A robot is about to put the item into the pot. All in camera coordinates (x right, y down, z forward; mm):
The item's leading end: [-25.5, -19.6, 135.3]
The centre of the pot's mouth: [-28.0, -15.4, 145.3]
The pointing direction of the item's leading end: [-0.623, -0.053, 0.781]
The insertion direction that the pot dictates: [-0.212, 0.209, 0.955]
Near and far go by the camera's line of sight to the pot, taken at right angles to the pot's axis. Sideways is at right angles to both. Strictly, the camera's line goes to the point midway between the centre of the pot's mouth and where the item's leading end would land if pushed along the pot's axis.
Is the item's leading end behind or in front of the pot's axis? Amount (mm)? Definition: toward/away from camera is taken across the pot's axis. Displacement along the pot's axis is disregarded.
2.0 mm behind
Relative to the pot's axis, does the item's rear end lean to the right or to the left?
right
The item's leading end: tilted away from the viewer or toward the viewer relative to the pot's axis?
away
